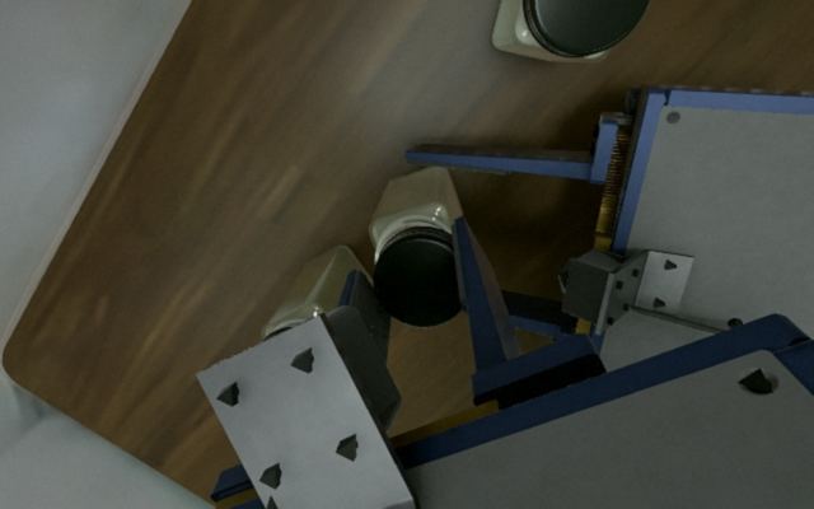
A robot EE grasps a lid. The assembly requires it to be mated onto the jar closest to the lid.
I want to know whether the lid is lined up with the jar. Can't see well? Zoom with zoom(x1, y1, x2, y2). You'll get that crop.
zoom(330, 220, 490, 380)
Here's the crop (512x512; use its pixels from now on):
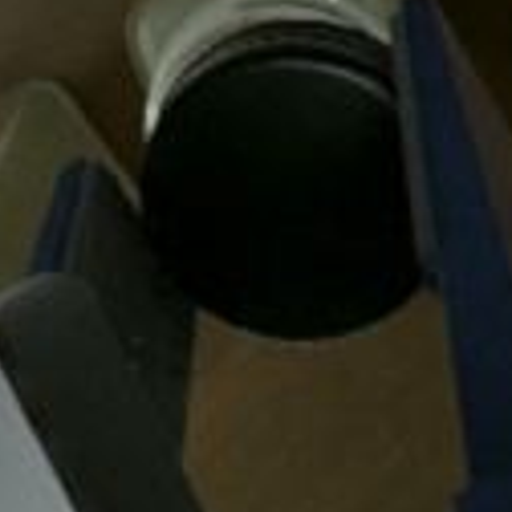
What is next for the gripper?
Tilt the lid's rear end 4° right and 6° away from the camera, pivoting on its leading end. Move the lid 4 mm left. Then push it straight on.
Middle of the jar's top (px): (277, 148)
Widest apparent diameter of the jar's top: 260 px
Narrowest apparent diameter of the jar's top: 233 px
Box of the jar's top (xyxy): [148, 27, 407, 262]
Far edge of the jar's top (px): (264, 262)
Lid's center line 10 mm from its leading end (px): (295, 195)
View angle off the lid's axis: 21°
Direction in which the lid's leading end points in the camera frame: [0.14, -0.30, 0.94]
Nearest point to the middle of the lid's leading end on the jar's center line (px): (274, 165)
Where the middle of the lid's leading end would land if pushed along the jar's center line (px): (304, 151)
